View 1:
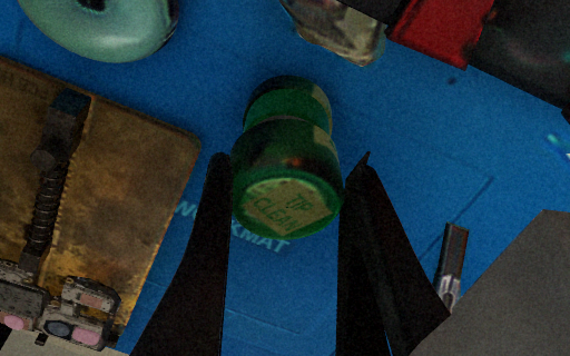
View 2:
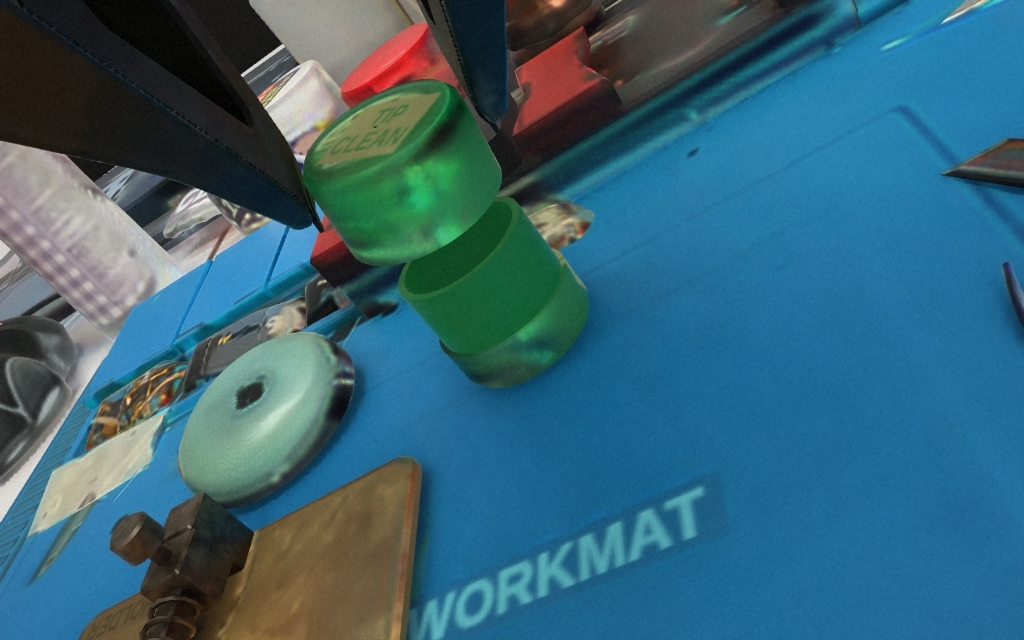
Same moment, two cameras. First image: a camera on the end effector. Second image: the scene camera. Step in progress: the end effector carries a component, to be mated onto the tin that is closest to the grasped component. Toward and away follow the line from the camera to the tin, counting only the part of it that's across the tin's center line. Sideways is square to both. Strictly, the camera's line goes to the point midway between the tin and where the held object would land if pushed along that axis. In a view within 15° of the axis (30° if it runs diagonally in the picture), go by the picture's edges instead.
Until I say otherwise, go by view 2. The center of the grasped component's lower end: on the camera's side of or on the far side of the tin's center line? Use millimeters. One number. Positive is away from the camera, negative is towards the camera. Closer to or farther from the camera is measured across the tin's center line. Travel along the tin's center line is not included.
2.1
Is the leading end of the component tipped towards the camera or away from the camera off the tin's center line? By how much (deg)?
Away, 8 degrees
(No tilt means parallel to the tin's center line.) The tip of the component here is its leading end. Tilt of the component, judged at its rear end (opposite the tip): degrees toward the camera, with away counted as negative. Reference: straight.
8°
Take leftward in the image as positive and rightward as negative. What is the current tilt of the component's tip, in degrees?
7°
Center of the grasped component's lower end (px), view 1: [283, 161]
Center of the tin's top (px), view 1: [284, 150]
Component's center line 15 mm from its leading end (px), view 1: [286, 201]
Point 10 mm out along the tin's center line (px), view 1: [283, 170]
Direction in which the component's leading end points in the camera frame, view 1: [-0.05, -0.70, 0.71]
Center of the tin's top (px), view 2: [457, 246]
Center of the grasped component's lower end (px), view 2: [424, 206]
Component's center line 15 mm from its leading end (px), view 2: [381, 136]
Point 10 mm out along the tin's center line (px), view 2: [423, 204]
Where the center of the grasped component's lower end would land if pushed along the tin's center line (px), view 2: [453, 243]
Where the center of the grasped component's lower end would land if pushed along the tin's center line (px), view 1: [285, 144]
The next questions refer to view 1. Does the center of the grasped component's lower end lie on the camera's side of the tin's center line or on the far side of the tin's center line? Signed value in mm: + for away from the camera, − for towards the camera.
-2.1
